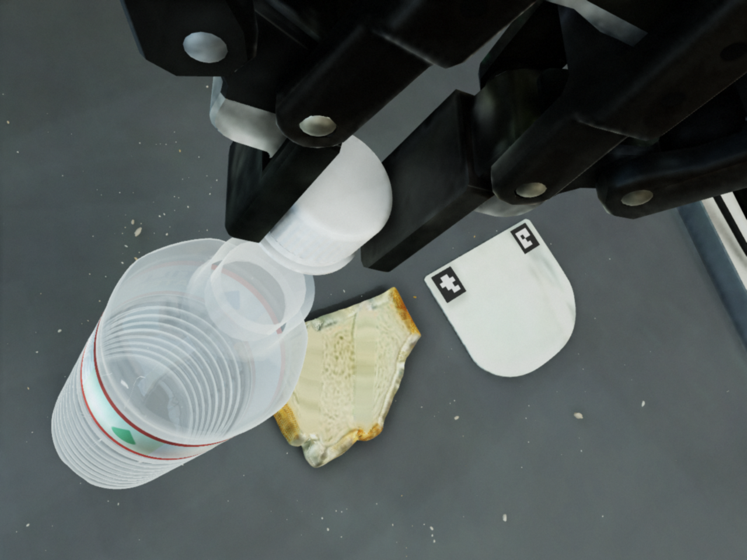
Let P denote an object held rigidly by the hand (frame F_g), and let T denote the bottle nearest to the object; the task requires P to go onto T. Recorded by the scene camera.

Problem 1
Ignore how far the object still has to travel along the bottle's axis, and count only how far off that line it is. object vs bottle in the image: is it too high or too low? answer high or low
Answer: high
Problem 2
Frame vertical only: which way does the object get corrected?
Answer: Toward the bottom
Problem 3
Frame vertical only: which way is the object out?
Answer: Toward the top
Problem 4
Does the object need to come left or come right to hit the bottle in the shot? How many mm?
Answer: Right, 2 mm
